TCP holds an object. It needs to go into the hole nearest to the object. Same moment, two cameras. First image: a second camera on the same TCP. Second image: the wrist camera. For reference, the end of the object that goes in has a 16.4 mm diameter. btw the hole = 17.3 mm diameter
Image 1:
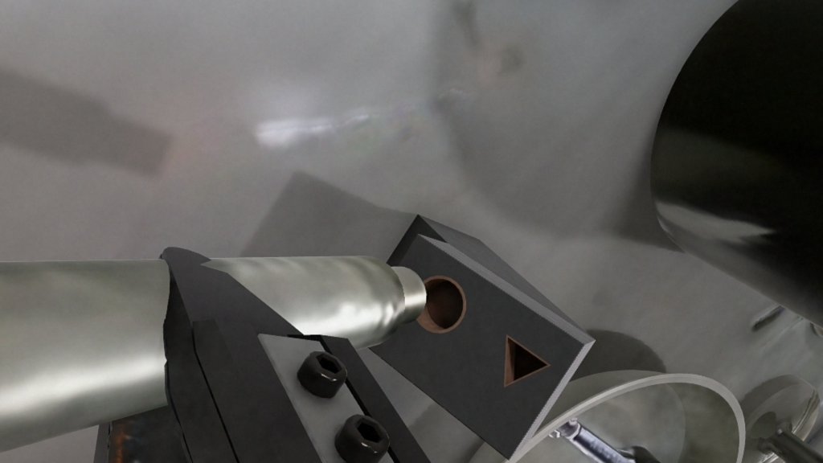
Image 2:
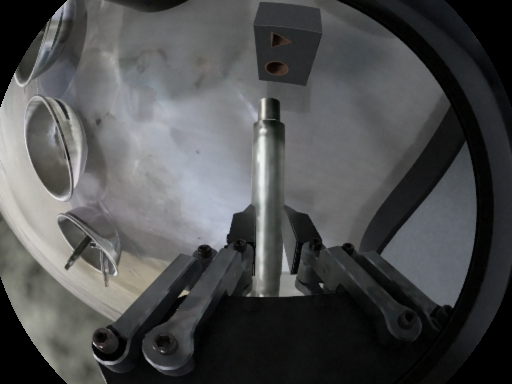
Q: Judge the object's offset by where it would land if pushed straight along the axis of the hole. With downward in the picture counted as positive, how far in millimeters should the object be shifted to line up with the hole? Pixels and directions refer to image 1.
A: +2.0 mm

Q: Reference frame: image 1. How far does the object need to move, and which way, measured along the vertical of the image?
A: 2.0 mm toward the bottom

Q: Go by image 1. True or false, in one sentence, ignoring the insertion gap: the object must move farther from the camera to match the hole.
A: True, it must move farther from the camera.

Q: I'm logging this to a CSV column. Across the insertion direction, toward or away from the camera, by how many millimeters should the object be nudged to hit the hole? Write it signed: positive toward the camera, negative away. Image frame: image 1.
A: -1.1

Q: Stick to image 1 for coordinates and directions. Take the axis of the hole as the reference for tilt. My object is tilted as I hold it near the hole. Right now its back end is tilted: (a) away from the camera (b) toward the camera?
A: a

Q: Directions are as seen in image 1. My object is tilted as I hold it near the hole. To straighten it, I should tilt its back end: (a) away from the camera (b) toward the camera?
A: b

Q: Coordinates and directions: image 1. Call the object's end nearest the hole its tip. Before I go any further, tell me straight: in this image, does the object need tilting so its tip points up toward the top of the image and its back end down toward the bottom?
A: No
